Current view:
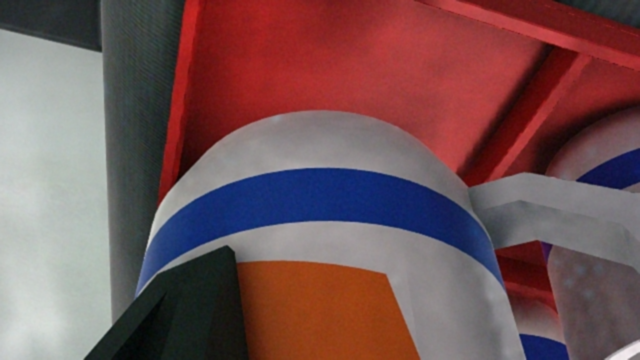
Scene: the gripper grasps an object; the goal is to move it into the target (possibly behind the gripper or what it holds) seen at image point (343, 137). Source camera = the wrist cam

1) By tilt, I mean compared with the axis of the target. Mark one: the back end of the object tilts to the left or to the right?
right

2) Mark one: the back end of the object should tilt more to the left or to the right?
left

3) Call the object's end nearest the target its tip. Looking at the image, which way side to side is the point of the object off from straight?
Left

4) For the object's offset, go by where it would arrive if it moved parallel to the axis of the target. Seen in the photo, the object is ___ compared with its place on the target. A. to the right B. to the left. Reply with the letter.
B

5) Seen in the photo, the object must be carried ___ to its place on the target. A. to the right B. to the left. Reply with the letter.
A

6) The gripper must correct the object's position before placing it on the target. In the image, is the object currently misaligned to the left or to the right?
To the left

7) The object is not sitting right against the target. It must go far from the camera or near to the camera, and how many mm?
Far from the camera, by 10.6 mm.

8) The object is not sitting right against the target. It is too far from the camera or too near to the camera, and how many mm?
Too near to the camera, by 10.6 mm.
